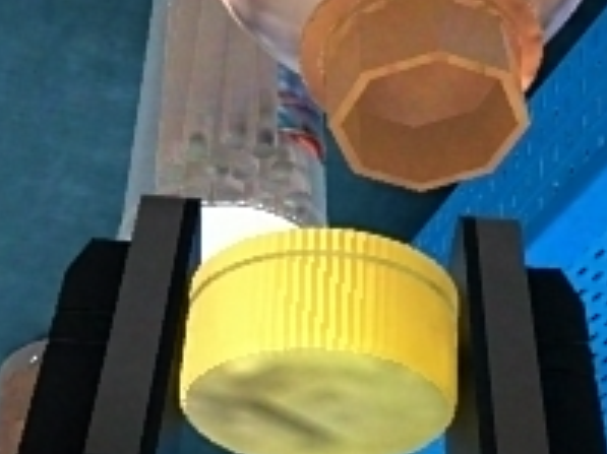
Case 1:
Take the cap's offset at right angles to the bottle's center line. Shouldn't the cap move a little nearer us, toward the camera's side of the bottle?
Yes
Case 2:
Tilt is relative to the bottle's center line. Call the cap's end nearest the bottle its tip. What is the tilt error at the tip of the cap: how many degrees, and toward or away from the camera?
6° toward the camera
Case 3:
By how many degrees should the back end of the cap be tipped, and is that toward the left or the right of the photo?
5°, toward the right.
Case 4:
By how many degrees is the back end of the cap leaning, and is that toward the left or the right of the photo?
5°, toward the left.
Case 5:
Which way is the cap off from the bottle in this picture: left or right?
left
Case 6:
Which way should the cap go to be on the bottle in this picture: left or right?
right
